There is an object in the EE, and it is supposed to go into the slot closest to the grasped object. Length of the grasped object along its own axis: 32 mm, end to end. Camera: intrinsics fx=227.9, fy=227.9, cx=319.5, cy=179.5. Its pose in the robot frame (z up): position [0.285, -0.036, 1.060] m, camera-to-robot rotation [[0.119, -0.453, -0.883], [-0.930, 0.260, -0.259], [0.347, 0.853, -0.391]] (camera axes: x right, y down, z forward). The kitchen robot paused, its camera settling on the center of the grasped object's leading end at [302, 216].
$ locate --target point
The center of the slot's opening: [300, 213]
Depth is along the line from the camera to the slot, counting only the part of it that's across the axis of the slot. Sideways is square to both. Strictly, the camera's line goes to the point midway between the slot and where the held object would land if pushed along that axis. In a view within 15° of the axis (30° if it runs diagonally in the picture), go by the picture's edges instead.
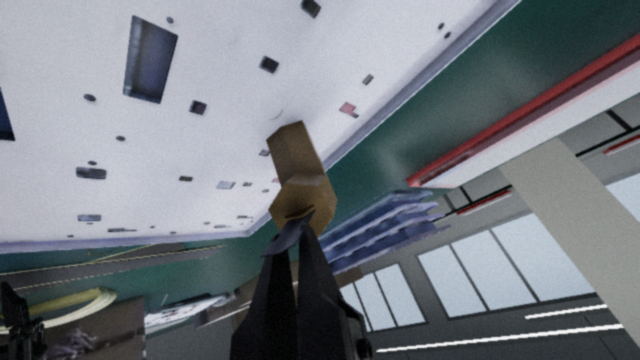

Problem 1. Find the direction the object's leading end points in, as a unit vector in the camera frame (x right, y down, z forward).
[0.20, -0.26, 0.95]
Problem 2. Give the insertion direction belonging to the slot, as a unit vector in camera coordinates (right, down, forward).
[0.13, -0.21, 0.97]
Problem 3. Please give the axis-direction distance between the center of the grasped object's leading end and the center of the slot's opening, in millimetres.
2.1
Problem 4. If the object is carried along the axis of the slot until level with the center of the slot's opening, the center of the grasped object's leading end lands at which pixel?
[303, 214]
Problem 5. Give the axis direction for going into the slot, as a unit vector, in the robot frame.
[-0.75, -0.43, -0.51]
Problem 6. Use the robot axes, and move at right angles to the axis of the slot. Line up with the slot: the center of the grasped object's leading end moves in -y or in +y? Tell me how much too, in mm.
1.4 mm +y
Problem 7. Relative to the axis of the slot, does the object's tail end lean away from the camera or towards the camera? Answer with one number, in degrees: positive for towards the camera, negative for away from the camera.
-5
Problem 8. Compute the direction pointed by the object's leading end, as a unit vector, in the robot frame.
[-0.70, -0.50, -0.52]
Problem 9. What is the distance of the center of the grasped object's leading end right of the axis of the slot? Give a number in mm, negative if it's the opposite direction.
1.8
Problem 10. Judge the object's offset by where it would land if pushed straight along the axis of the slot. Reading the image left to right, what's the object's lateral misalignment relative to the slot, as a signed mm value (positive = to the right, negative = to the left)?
+1.8 mm
